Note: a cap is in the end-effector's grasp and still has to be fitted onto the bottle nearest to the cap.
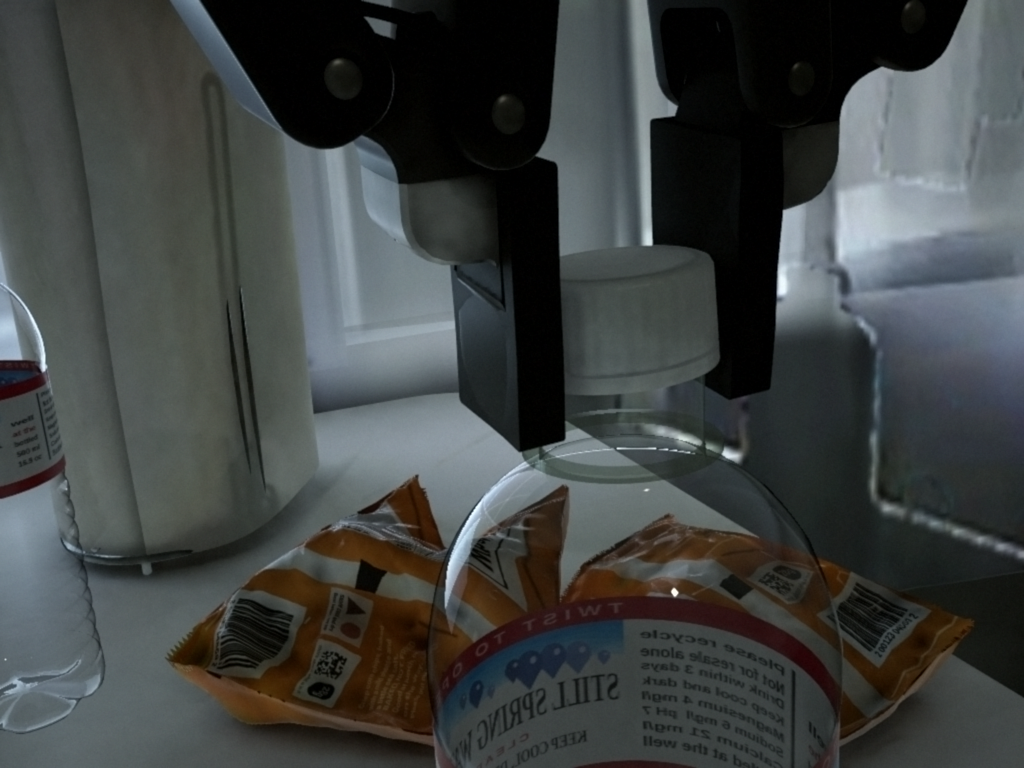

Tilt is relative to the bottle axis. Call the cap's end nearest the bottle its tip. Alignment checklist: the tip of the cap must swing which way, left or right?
left
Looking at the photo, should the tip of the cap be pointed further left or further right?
It should be pointed further left.
